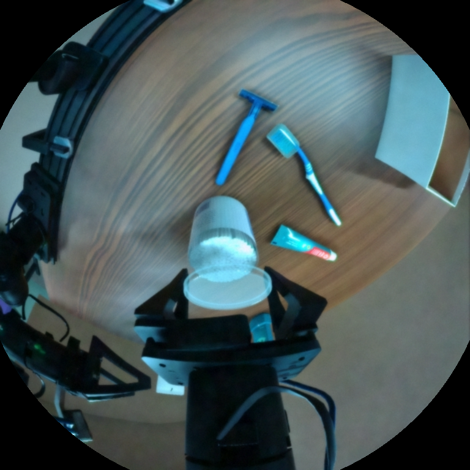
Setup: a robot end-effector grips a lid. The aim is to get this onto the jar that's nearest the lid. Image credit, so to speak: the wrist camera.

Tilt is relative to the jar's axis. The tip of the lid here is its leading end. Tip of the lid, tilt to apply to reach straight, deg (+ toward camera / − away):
-6°

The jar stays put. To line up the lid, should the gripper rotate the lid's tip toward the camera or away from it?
Rotate the tip 6° away from the camera.

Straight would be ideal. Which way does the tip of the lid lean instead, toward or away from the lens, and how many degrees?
Toward the lens, 6°

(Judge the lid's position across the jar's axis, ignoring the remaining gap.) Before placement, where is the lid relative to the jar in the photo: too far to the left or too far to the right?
It's too far to the right.
